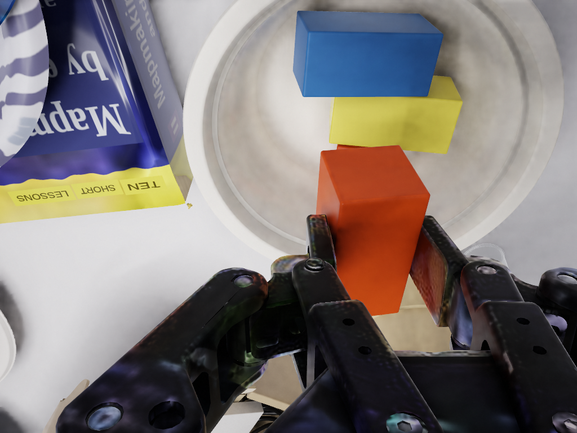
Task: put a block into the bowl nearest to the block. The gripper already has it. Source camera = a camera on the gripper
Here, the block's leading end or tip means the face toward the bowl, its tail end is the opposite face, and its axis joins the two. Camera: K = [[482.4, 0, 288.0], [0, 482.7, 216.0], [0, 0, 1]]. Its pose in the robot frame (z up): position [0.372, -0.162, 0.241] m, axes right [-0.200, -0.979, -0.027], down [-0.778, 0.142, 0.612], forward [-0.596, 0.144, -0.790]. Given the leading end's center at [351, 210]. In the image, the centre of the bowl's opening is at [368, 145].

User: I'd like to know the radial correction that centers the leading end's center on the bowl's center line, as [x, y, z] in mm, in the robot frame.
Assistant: [9.1, -10.7, 0.0]
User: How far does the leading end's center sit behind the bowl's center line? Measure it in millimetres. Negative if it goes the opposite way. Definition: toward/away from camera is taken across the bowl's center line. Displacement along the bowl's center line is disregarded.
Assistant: 8.8
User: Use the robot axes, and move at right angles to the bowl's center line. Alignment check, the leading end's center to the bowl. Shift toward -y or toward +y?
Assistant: -y
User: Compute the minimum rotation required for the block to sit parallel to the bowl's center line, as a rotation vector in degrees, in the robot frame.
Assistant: [-10, 5, 0]
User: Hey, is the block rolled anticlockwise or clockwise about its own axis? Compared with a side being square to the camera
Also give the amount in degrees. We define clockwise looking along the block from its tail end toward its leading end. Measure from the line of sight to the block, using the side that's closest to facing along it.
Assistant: Clockwise, 23°
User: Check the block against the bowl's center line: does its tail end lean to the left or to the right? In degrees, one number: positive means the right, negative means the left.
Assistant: 10
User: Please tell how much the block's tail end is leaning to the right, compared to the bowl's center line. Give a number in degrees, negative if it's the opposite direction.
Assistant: 10
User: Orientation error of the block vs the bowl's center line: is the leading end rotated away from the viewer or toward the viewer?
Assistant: Toward
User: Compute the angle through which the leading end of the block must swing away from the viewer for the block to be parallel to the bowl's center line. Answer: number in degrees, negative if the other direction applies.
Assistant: 6
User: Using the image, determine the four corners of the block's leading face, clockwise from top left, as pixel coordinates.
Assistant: [320, 149], [400, 143], [376, 259], [311, 266]
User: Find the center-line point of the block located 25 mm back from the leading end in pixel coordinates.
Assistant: [370, 256]
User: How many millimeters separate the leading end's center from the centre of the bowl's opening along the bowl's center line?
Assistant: 31.4 mm
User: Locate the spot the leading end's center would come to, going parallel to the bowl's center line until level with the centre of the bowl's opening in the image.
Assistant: [346, 167]
